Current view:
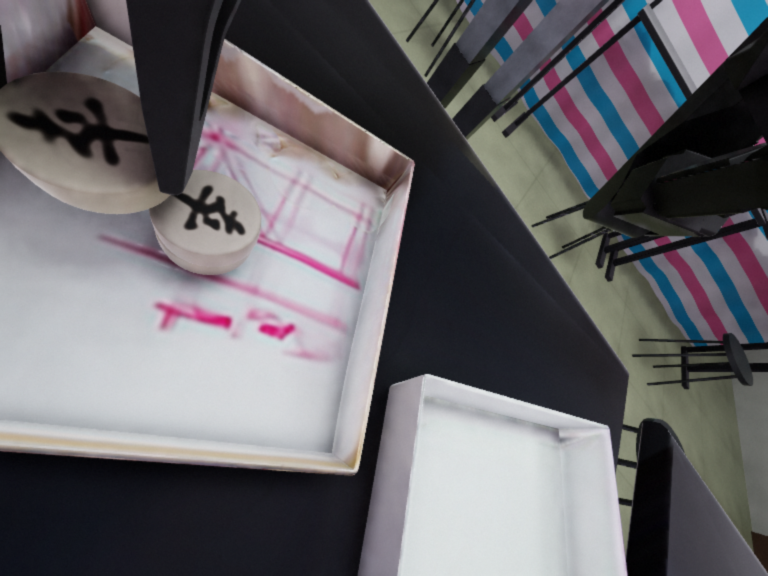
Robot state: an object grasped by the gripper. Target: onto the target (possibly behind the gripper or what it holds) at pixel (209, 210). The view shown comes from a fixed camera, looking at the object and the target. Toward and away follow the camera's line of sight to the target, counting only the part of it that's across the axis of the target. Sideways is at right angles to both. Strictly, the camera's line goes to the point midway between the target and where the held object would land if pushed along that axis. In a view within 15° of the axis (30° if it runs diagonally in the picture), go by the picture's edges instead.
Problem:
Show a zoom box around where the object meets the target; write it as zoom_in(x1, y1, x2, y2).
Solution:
zoom_in(0, 0, 460, 460)
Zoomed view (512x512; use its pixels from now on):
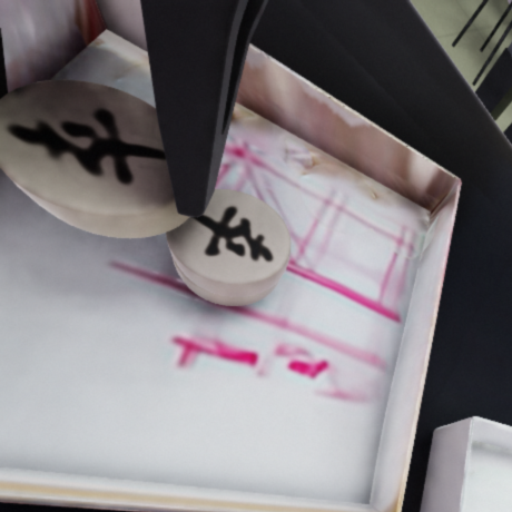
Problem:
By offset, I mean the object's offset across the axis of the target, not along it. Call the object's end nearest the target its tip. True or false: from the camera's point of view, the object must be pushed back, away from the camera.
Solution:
False
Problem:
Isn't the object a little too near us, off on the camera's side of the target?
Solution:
No
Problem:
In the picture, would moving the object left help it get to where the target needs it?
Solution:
No
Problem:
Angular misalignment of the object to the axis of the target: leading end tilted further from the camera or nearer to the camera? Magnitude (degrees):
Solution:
further, 3°
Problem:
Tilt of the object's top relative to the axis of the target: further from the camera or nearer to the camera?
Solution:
nearer
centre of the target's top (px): (233, 234)
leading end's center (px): (122, 180)
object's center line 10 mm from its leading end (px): (101, 147)
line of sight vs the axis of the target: 29°
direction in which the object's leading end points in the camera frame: [-0.49, 0.20, 0.85]
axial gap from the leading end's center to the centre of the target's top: 5 mm
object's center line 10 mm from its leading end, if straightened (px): (102, 144)
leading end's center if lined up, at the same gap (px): (232, 224)
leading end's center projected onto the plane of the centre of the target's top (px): (130, 194)
